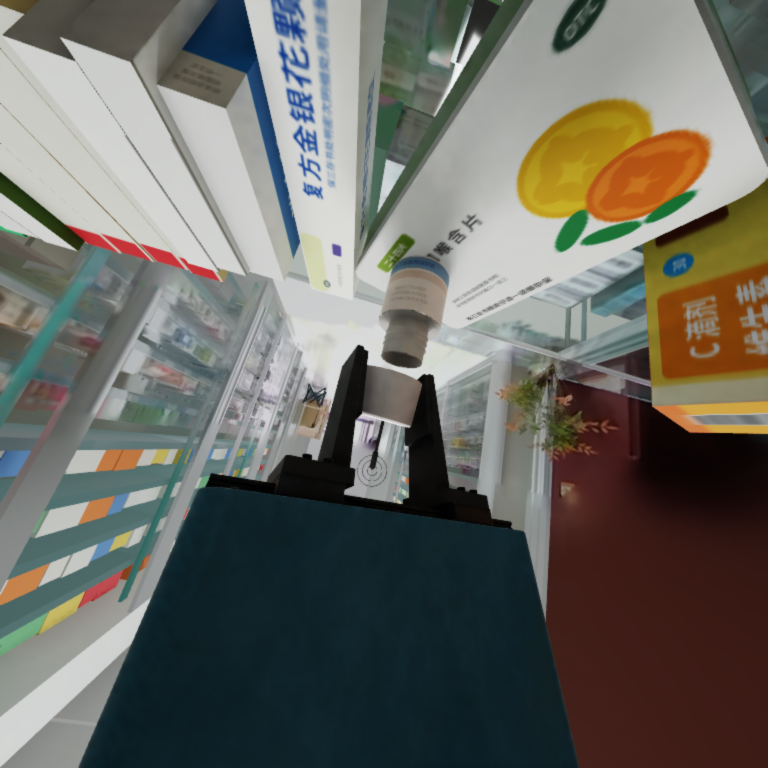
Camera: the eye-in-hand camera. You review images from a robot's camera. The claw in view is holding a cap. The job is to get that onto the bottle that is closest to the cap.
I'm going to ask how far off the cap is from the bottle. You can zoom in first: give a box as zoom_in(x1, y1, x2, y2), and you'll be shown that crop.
zoom_in(320, 320, 450, 450)
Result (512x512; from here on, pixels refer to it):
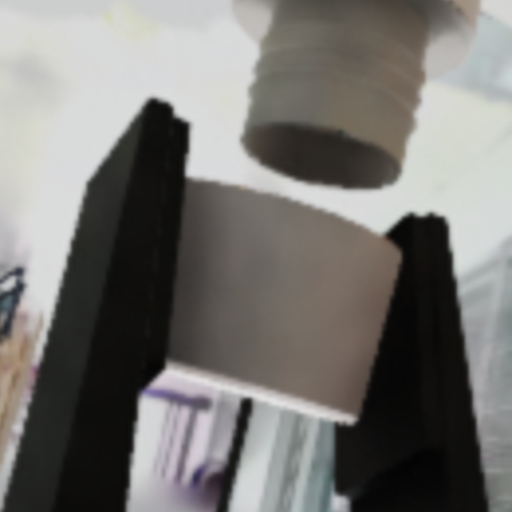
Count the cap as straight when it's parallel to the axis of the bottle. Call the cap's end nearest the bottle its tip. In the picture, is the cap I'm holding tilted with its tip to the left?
No
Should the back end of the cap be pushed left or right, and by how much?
Right, 3°
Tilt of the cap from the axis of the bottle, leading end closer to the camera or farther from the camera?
Closer
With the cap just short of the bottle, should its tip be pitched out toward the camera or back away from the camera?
Back away from the camera
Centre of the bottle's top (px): (320, 158)
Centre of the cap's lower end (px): (275, 222)
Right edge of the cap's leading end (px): (400, 257)
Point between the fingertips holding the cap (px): (269, 203)
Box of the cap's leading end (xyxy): [150, 175, 402, 262]
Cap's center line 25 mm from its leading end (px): (230, 378)
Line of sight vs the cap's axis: 79°
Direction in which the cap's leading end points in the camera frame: [0.28, -0.95, 0.15]
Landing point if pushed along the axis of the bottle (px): (291, 151)
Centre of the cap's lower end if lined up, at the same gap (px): (304, 229)
